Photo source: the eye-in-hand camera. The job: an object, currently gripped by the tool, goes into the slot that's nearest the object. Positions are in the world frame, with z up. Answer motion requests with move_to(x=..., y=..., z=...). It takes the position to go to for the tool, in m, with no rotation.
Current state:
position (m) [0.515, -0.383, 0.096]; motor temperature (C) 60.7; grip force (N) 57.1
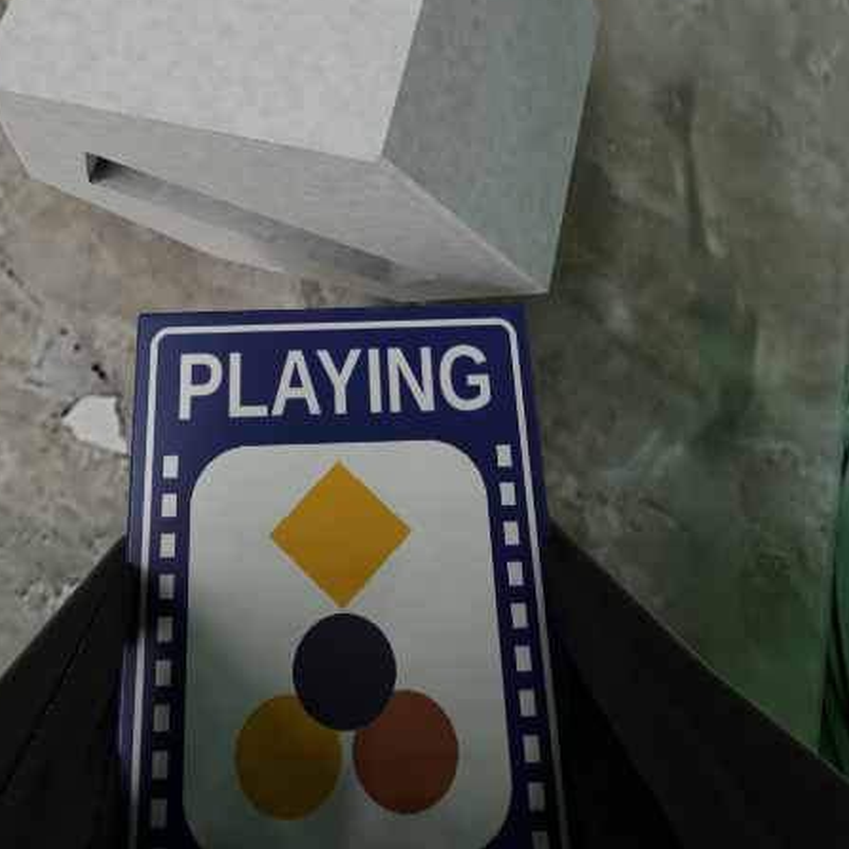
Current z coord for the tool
0.096 m
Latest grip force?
57.1 N
